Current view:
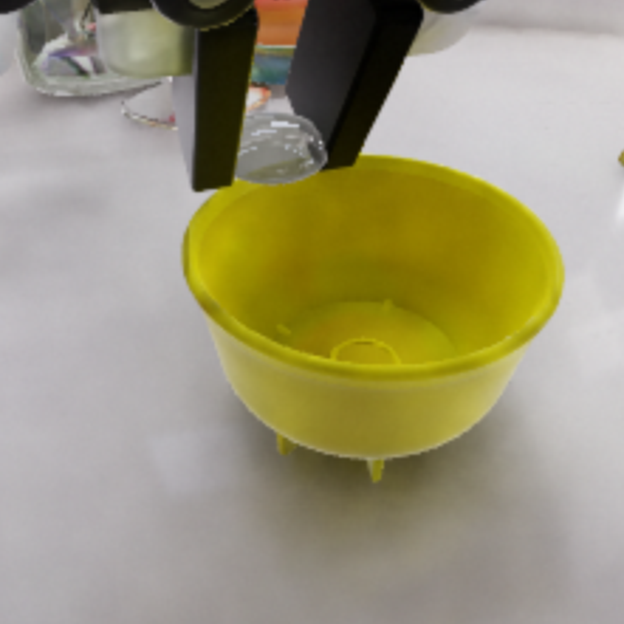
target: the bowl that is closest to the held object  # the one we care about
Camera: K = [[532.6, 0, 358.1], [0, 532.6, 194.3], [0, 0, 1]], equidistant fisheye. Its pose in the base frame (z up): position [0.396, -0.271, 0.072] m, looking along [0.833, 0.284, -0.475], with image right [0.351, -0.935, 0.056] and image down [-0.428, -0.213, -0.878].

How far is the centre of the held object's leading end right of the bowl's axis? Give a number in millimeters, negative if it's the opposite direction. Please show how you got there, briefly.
Bottom at [271, 163], bowl at [375, 230]
Gap along the axis ≈ 4.1 mm
Pushed straight in, it lands at [272, 184]
Its miss has a component of 104.8 px left
Scale that way ≈ 6.03 px/mm
Offset = 104.8 / 6.03 = 17.4 mm
Final answer: -17.4
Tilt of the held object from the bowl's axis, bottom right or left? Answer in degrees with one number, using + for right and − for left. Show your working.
Bottom at [271, 163]
10 mm back along its center line: [272, 110]
If it were straight, that would be at [270, 108]
The difference has a component of 1.6 px right
At about 5.96 px/mm, that's 1.6 / 5.96 = 0.3 mm
Its back end leans asin(0.3 / 10) = 2° that way, so its bottom points left
Final answer: -2
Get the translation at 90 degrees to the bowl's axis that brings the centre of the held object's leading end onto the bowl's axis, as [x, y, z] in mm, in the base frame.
[-6.6, -21.8, 0.0]
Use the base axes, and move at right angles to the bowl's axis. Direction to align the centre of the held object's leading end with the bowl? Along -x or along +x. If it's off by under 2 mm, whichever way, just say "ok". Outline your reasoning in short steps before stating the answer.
Move right ≈ 17.4 mm, along [0.40, -0.92, 0.00]
Move farther from the camera ≈ -14.7 mm, along [0.92, 0.40, 0.00]
x: 17.4 × 0.4 + -14.7 × 0.92 = -6.6 mm
Final answer: -x
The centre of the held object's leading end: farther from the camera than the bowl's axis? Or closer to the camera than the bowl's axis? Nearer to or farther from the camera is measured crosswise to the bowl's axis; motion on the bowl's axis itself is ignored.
farther
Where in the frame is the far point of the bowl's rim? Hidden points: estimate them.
[364, 155]
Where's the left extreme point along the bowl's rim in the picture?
[196, 225]
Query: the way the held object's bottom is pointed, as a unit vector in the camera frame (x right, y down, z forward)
[-0.09, 0.85, 0.52]
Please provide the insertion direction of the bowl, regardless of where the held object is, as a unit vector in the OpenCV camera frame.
[-0.06, 0.88, 0.47]
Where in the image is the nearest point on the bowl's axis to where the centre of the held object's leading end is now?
[377, 207]
